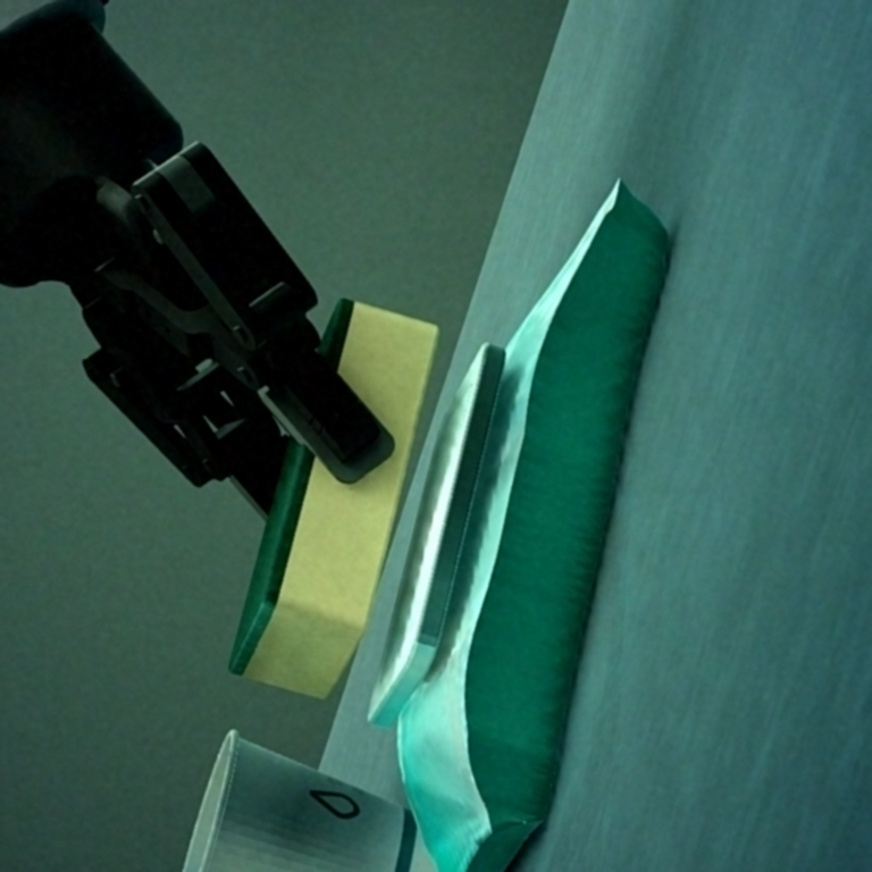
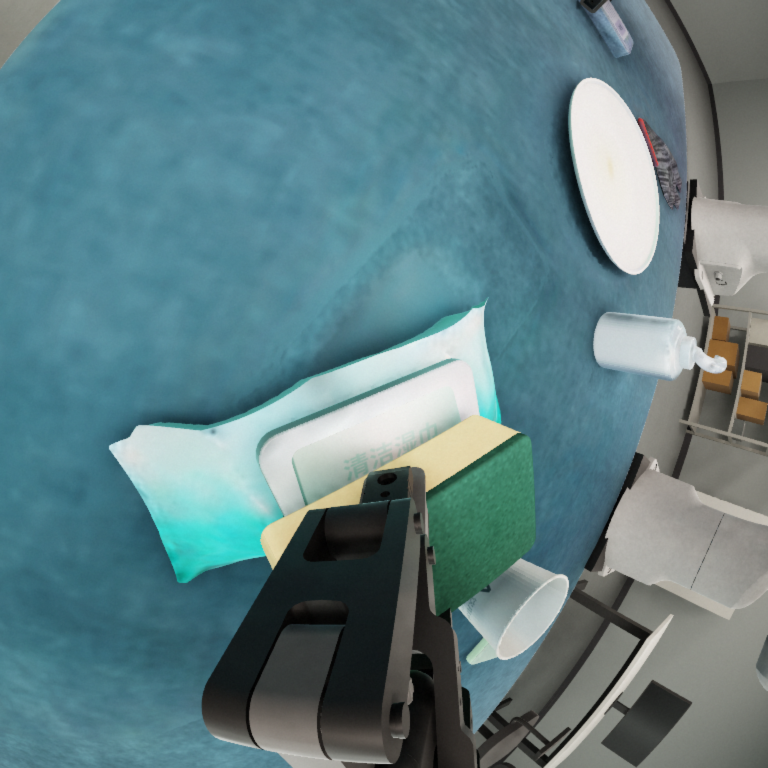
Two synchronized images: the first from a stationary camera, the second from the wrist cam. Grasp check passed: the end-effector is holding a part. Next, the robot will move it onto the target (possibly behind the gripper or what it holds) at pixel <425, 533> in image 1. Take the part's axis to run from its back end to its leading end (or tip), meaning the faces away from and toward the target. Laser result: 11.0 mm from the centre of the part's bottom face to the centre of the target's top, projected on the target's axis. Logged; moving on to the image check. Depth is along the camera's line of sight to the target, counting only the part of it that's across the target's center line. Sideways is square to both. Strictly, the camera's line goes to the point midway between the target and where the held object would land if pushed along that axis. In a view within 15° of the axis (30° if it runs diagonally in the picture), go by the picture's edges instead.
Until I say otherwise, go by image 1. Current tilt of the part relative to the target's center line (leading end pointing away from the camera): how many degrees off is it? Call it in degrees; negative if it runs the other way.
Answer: 0
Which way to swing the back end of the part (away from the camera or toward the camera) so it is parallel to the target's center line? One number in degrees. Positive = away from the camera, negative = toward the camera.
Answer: 0
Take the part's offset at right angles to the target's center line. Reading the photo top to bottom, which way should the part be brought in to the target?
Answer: Toward the bottom
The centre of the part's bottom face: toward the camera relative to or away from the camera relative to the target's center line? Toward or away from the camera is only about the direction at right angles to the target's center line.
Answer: Away
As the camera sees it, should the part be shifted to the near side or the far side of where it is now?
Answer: the near side
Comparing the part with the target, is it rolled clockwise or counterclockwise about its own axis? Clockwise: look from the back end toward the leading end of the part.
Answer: Counterclockwise
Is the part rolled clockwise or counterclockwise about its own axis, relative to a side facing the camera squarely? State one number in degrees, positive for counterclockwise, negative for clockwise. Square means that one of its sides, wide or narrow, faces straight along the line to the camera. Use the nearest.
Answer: 24
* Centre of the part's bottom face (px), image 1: [383, 513]
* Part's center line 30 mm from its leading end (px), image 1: [289, 485]
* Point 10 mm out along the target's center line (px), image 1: [392, 524]
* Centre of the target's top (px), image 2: [394, 466]
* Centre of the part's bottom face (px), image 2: [396, 527]
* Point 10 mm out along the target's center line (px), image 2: [407, 475]
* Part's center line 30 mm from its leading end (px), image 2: [439, 564]
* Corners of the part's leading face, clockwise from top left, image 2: [252, 530], [478, 410], [492, 518], [315, 630]
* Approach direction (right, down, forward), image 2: [-0.51, -0.19, 0.84]
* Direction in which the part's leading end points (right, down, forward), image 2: [-0.50, -0.19, 0.84]
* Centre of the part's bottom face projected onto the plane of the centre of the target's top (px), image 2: [383, 515]
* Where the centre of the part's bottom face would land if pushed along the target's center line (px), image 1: [418, 523]
